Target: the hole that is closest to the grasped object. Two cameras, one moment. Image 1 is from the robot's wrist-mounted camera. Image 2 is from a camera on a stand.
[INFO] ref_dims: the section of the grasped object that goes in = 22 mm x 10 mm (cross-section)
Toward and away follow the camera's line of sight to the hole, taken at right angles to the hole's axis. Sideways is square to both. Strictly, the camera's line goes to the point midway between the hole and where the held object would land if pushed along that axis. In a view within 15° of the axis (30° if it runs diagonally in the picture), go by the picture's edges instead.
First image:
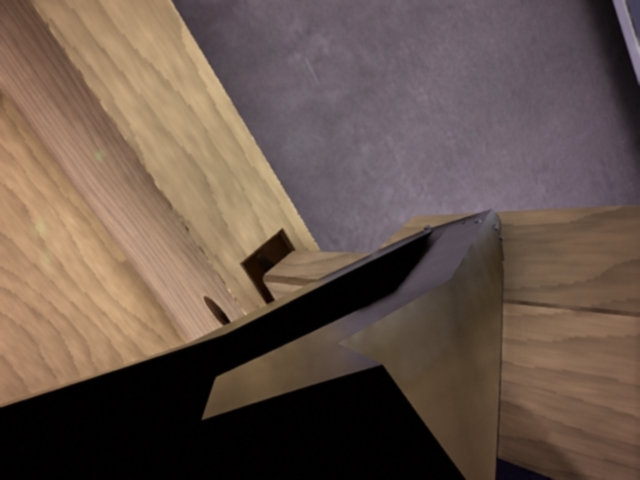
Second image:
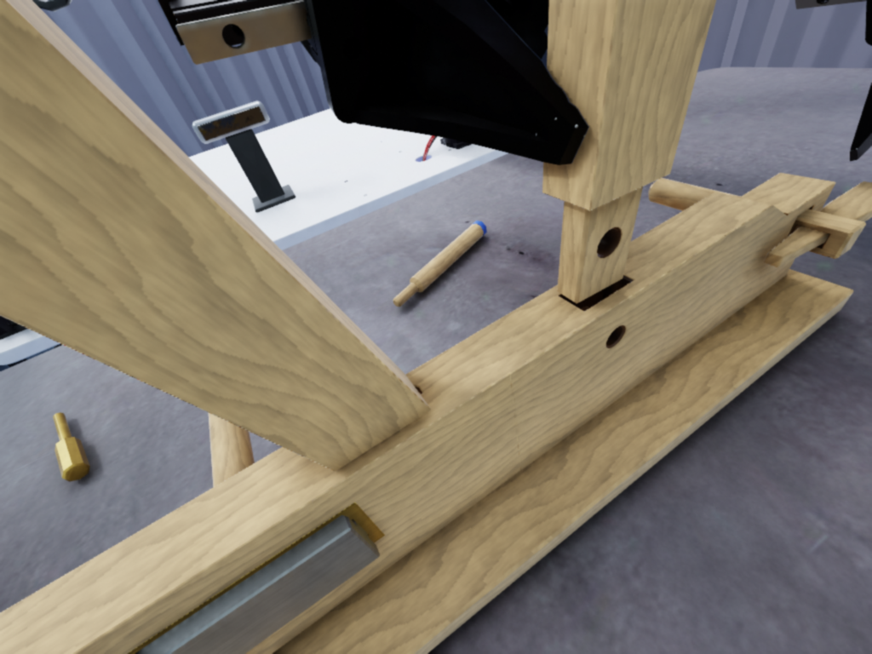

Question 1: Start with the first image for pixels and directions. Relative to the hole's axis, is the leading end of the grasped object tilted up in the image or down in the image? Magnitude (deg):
down, 2 degrees
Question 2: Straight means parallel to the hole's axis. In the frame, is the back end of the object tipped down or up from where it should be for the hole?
up
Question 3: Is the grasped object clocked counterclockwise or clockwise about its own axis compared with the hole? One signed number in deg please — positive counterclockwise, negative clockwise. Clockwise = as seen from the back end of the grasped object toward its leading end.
-1
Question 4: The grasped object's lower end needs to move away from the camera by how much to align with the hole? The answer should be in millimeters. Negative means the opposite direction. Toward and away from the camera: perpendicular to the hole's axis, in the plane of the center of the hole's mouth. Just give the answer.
-2.3
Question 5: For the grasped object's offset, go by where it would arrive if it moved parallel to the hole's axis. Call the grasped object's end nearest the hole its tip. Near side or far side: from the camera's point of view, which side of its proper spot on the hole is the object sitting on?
Far side
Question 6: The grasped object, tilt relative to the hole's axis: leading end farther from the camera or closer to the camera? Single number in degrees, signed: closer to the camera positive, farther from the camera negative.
-1
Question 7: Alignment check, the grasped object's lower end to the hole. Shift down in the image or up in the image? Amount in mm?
up, 2.2 mm
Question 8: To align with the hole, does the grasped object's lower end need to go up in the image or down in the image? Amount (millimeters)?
up, 2.2 mm
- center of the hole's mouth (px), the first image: [290, 291]
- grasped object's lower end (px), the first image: [303, 304]
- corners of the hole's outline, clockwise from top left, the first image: [242, 264], [282, 230], [334, 315], [299, 350]
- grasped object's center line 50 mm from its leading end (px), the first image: [488, 335]
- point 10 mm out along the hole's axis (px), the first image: [316, 297]
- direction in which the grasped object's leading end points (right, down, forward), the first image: [-0.54, 0.00, 0.84]
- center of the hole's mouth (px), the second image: [595, 287]
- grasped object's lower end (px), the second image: [589, 286]
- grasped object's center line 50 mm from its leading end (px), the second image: [612, 130]
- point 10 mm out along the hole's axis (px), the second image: [598, 264]
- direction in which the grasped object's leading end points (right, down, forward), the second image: [0.16, 0.73, 0.66]
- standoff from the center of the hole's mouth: 2.3 mm
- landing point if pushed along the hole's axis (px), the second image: [588, 291]
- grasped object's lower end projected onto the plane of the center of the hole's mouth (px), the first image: [297, 303]
